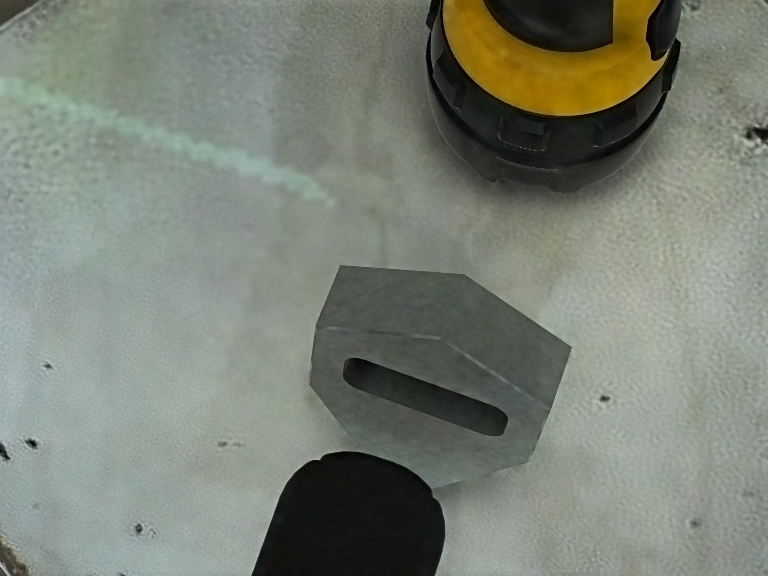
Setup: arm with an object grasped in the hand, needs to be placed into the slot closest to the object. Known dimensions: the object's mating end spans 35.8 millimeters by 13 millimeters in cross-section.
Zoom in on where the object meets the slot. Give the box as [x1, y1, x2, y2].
[160, 216, 520, 576]
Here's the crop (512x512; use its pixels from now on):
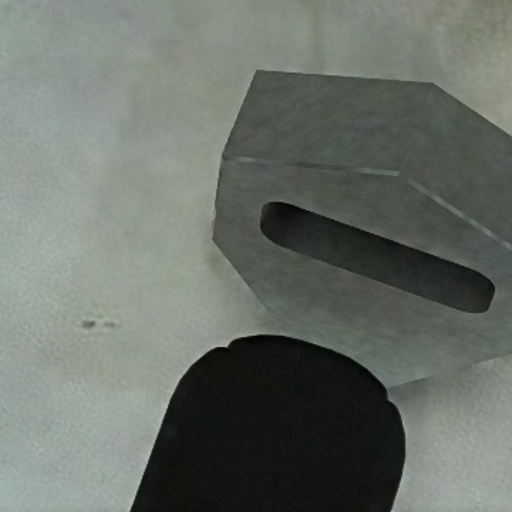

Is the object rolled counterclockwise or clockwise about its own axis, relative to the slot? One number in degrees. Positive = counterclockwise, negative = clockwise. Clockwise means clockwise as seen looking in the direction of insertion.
0.5

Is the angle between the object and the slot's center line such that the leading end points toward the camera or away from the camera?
away

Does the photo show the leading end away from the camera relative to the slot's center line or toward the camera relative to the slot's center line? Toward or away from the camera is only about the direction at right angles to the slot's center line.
away

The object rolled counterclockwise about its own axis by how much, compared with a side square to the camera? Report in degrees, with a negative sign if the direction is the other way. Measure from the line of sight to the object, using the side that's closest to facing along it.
2.5

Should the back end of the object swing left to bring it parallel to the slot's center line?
yes

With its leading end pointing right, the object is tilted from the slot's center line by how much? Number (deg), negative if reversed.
-2.0

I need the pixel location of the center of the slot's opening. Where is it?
[376, 258]

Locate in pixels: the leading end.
[314, 353]

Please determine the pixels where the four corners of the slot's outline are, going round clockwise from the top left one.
[264, 194], [499, 279], [484, 319], [257, 238]

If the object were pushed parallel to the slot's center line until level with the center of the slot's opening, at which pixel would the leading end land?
[350, 258]

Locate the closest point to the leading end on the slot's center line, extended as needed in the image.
[340, 353]
